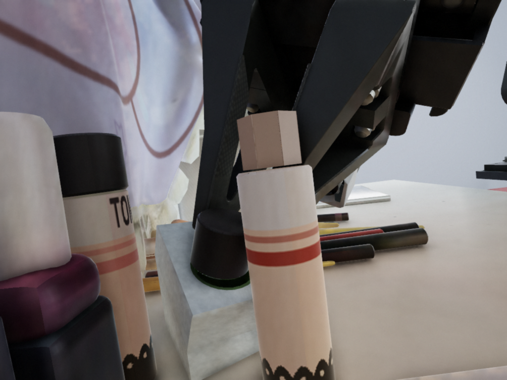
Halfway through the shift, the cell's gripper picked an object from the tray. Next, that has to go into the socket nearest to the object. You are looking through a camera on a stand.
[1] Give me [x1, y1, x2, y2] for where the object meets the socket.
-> [160, 200, 300, 340]
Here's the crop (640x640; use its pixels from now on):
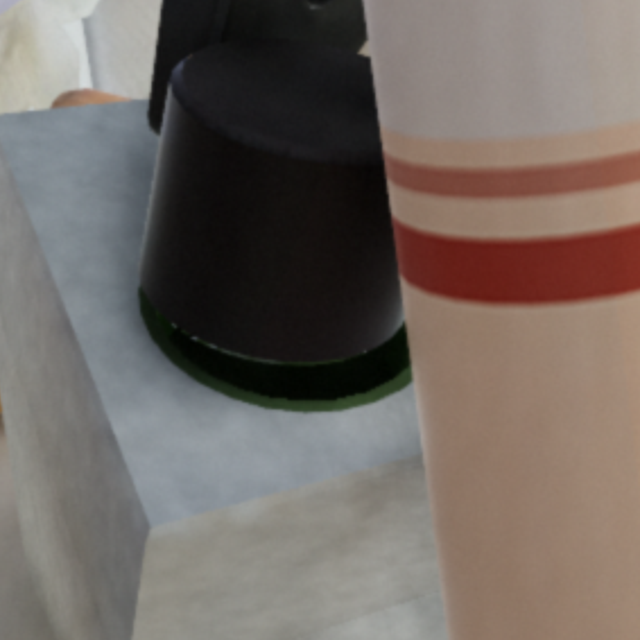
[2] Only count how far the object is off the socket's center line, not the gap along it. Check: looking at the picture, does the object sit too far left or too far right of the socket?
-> Too far left
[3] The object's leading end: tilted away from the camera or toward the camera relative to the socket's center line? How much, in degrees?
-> 8 deg toward
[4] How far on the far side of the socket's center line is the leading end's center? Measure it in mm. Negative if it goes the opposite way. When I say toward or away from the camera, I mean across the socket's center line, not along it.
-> -1.6
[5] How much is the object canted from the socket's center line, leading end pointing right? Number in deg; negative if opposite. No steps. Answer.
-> -1
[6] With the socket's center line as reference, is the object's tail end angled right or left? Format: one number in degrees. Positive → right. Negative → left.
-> +1
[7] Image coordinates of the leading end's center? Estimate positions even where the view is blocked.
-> (273, 289)
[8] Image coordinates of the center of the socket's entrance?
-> (293, 298)
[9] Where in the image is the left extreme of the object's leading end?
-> (139, 264)
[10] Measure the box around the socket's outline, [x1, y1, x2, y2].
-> [154, 213, 428, 399]
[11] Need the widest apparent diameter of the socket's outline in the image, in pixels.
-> 277
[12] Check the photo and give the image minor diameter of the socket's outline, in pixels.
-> 183
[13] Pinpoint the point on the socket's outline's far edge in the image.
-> (308, 215)
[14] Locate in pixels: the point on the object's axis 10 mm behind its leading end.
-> (298, 166)
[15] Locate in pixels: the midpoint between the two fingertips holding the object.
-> (326, 215)
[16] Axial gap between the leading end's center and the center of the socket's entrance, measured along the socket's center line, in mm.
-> 1.8 mm
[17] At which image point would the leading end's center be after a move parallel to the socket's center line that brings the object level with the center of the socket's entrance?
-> (270, 308)
